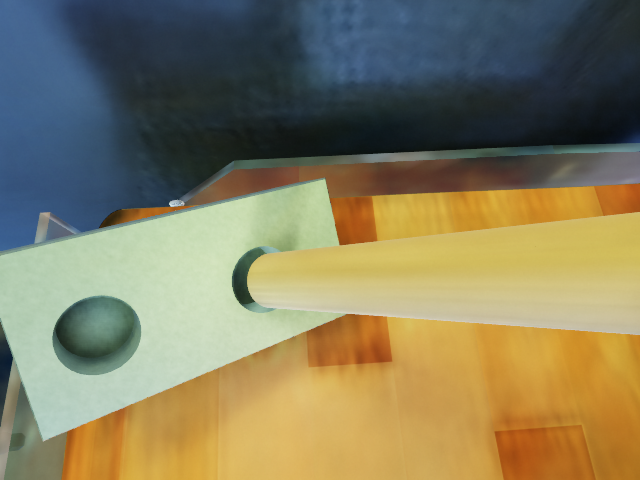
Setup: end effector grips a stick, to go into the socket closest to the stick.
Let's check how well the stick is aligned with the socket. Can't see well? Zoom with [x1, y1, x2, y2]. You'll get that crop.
[180, 150, 420, 390]
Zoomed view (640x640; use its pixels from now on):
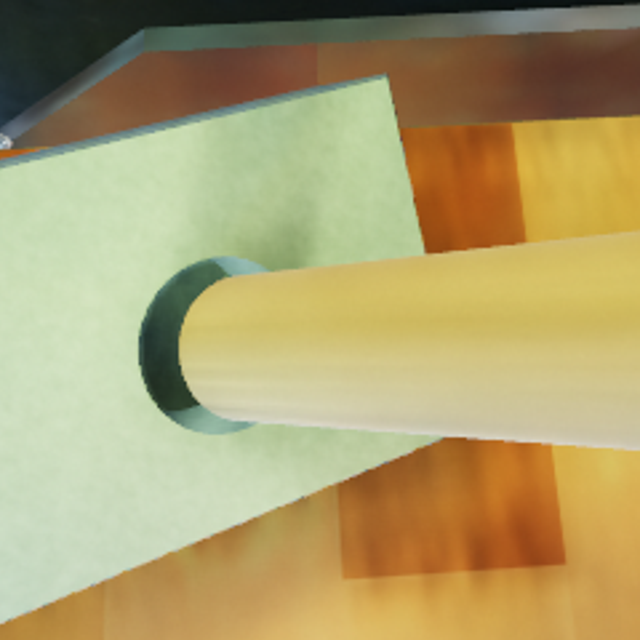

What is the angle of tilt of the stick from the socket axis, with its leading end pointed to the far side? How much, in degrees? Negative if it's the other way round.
-7

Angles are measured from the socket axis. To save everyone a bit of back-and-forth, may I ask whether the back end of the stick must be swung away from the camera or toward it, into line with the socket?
Toward

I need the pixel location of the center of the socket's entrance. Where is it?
x=223, y=345

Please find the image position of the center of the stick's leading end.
x=240, y=347

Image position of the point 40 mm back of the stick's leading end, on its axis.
x=517, y=348

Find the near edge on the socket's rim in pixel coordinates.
x=141, y=321

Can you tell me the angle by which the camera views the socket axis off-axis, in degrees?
23°

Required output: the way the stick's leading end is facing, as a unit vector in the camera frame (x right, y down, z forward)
[-0.62, 0.07, 0.78]

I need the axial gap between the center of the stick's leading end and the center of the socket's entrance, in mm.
3.6 mm

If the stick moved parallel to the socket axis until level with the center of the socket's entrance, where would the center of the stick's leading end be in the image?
x=227, y=344

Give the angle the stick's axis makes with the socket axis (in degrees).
11°
